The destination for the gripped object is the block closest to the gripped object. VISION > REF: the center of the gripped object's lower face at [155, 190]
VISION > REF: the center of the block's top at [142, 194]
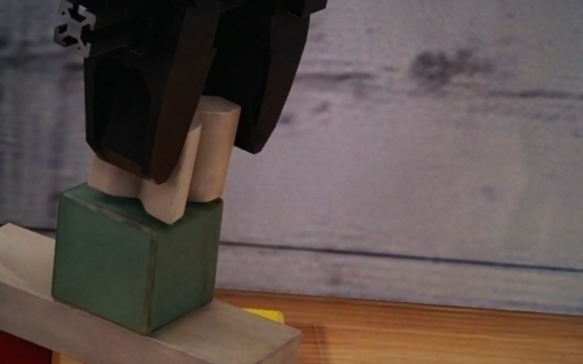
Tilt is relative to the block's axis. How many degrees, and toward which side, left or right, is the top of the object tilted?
5 degrees, right
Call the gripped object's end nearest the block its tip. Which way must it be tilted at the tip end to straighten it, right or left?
right
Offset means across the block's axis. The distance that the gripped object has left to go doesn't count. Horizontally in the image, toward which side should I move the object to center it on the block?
The left.
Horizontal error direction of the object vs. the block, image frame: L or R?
R
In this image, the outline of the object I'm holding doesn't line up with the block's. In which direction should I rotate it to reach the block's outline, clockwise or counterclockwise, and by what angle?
Clockwise, 3°.
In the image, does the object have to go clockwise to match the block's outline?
Yes.
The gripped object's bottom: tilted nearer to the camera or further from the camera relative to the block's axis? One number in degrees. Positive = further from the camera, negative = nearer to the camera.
+4
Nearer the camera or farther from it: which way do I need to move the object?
Farther from it.
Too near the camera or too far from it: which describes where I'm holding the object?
Too near the camera.
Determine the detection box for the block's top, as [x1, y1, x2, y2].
[56, 160, 226, 230]
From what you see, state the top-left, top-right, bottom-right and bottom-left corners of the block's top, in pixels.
[56, 191], [129, 160], [226, 197], [156, 230]
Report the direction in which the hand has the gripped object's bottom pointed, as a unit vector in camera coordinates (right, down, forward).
[-0.20, 0.88, 0.44]
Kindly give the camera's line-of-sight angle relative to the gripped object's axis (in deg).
63°
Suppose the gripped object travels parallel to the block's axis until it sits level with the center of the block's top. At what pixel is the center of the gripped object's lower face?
[155, 198]
